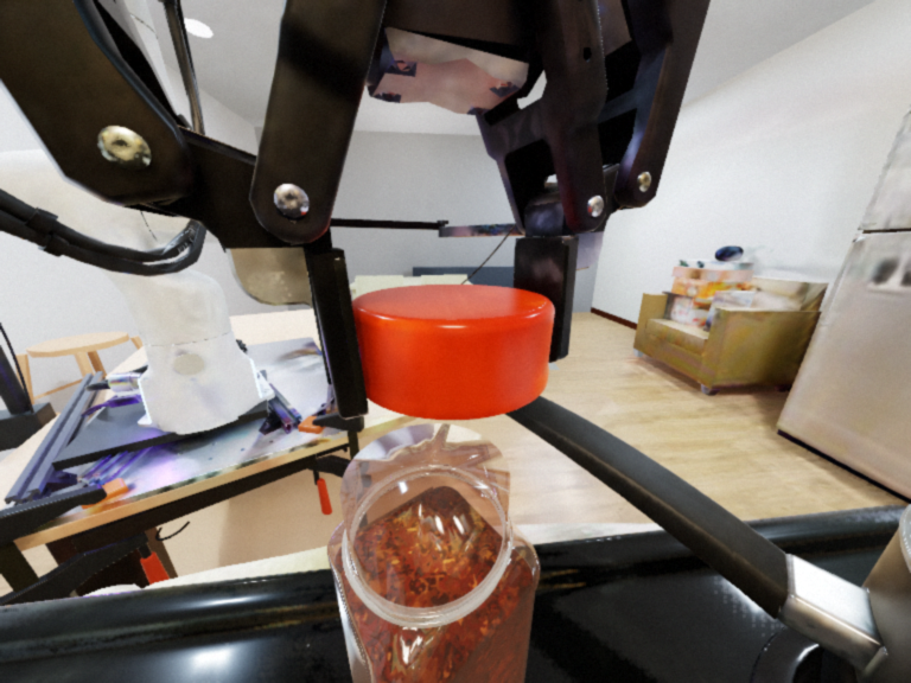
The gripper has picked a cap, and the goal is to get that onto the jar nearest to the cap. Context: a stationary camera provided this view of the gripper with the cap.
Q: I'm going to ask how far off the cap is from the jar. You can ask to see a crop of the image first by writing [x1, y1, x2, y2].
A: [160, 243, 600, 683]
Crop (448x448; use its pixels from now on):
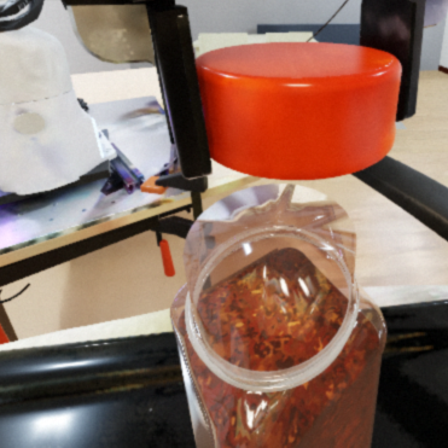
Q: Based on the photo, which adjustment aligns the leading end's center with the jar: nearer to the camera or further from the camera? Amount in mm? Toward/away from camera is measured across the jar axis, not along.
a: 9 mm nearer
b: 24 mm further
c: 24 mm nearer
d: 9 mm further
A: a
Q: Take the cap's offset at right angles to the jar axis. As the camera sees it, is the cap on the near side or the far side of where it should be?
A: the far side
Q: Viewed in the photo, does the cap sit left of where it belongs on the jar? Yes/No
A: No
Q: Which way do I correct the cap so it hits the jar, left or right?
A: left
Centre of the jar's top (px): [272, 230]
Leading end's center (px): [297, 126]
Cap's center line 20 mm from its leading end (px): [297, 60]
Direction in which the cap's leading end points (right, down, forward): [0.00, 0.95, 0.32]
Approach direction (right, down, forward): [0.00, 0.95, 0.32]
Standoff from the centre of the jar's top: 30 mm
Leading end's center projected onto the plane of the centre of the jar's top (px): [298, 210]
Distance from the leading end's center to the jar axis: 12 mm
